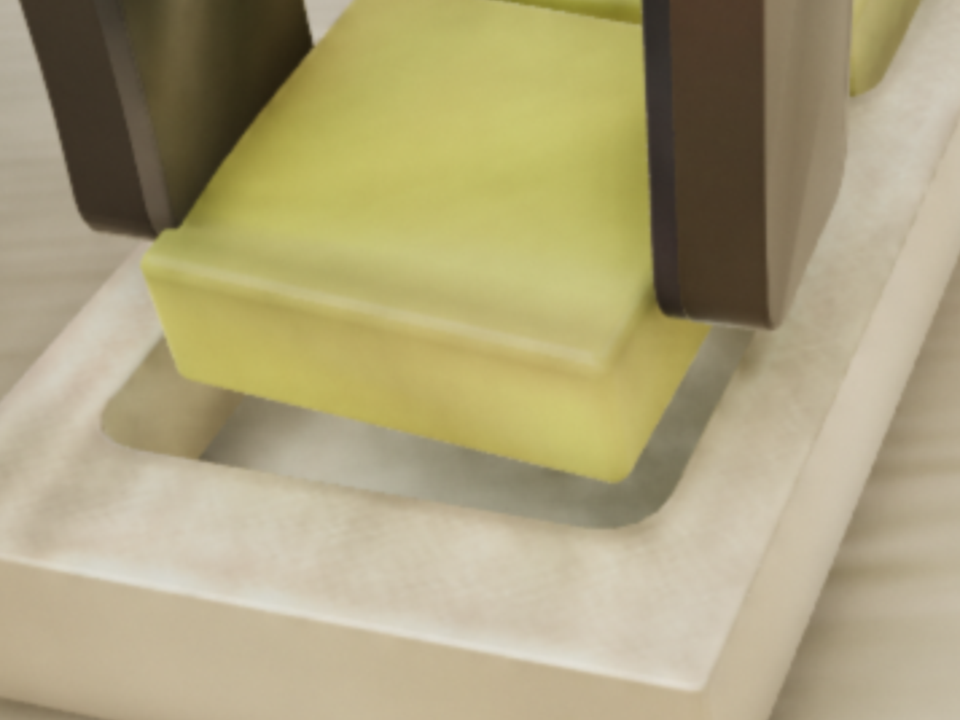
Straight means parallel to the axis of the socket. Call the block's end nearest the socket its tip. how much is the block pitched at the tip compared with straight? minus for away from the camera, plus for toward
-6°
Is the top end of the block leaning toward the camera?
Yes
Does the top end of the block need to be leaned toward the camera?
No
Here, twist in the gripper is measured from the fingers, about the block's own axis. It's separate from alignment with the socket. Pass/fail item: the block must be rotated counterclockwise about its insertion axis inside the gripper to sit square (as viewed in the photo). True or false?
True
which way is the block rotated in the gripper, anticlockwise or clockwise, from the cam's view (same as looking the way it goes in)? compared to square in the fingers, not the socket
clockwise
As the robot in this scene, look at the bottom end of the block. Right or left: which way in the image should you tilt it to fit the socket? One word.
left
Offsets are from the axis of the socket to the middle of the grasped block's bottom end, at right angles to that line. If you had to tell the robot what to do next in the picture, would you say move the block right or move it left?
I'd say move it left.
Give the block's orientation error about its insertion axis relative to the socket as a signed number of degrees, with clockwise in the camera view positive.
4°
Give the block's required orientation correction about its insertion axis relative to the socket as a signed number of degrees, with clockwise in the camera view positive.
-4°
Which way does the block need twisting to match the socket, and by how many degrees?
Counterclockwise, 4°
